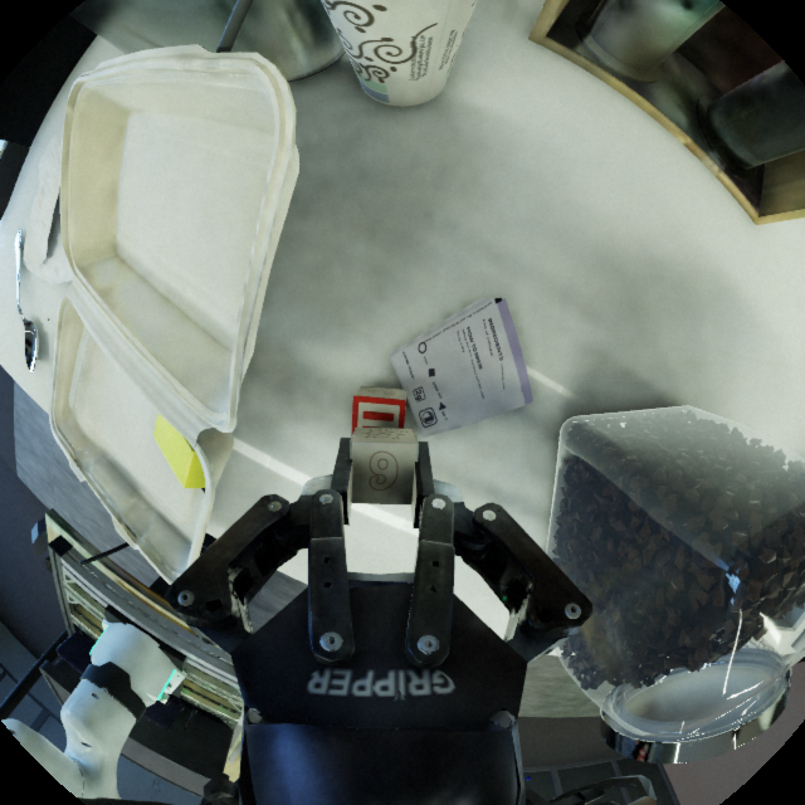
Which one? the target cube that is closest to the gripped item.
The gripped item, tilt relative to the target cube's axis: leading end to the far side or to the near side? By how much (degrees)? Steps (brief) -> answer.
If it were straight, the gripped item would be seen about 22° from end-on
It's seen about 16° from end-on
Its rear end leans 22 - 16 = 6° to the near side, so its leading end points to the far side
So: Far side, 6°

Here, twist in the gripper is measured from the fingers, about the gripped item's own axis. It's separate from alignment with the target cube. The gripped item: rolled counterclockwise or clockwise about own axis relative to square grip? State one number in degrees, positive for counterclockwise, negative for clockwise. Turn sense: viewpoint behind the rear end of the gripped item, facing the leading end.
1

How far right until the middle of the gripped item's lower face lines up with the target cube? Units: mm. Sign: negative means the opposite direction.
-6.9

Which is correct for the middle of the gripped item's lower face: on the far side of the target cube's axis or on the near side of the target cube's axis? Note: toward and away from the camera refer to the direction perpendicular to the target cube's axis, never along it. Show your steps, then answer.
Leading end at (383, 455), target cube at (377, 423)
Gap along the axis ≈ 14.0 mm
Pushed straight on, it lands at (385, 446)
Its miss has a component of 20.0 px to the far side
Scale that way ≈ 1.7 px/mm
Offset = 20.0 / 1.7 = 11.8 mm
So: Far side

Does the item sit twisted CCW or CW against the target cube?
It sits twisted 2° CCW.

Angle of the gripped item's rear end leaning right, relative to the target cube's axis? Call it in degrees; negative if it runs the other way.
2
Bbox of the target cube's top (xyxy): [350, 395, 406, 451]
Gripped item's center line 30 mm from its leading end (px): (383, 474)
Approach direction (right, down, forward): [0.02, -0.23, 0.97]
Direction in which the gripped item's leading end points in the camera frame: [-0.05, -0.13, 0.99]
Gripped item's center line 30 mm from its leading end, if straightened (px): (379, 480)
